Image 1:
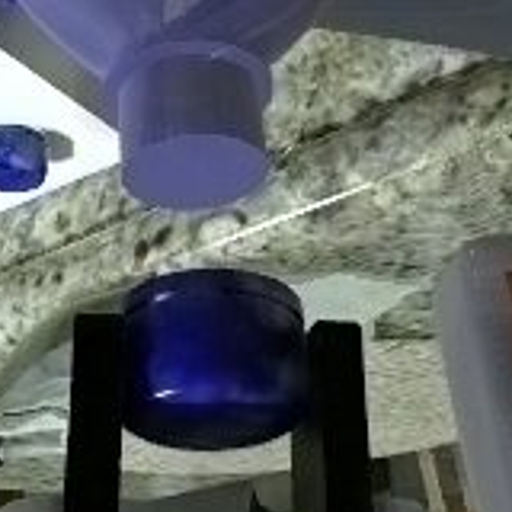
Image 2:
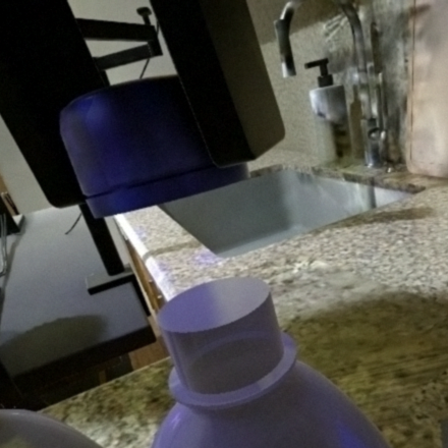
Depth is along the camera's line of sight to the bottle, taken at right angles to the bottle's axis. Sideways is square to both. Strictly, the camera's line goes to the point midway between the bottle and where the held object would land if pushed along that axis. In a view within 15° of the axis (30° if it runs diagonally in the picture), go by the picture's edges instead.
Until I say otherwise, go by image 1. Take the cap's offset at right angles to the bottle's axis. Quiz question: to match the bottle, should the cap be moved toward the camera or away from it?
Toward it
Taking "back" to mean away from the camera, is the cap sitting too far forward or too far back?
too far back
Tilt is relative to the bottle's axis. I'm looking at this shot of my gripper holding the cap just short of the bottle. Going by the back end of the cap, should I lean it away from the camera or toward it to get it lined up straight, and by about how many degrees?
Away from the camera, 7°
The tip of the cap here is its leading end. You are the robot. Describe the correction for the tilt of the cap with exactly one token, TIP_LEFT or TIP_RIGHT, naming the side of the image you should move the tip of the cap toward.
TIP_LEFT
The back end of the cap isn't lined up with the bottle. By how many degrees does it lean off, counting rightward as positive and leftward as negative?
-4°
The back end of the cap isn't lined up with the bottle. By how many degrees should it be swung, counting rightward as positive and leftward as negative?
+4°
